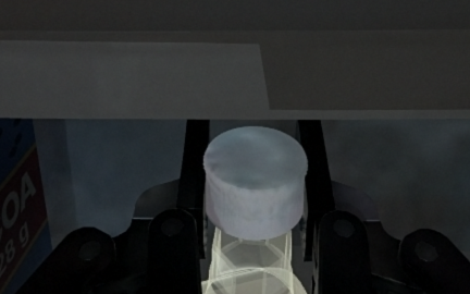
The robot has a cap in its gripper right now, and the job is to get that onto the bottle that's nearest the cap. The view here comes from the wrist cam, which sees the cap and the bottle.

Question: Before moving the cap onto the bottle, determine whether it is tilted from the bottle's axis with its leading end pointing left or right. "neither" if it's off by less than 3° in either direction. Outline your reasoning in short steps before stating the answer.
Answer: Leading end at (253, 201)
10 mm back along its center line: (254, 174)
If it were straight, that would be at (255, 174)
The difference has a component of 0.4 px left
At about 3.41 px/mm, that's 0.4 / 3.41 = 0.1 mm
Its upper end leans asin(0.1 / 10) = 1° that way, so its leading end points right
Answer: neither
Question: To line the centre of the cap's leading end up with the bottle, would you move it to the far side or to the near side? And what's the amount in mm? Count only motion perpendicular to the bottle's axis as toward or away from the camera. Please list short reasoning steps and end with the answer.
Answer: Leading end at (253, 201), bottle at (252, 238)
Gap along the axis ≈ 10.6 mm
Pushed straight on, it lands at (252, 228)
Its miss has a component of 10.8 px to the far side
Scale that way ≈ 2.57 px/mm
Offset = 10.8 / 2.57 = 4.2 mm
Answer: Near side, 4.2 mm
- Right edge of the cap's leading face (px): (304, 204)
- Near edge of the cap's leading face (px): (251, 240)
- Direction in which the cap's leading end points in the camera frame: [-0.02, 0.93, 0.36]
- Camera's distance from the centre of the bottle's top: 17.1 cm
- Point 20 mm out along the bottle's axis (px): (255, 186)
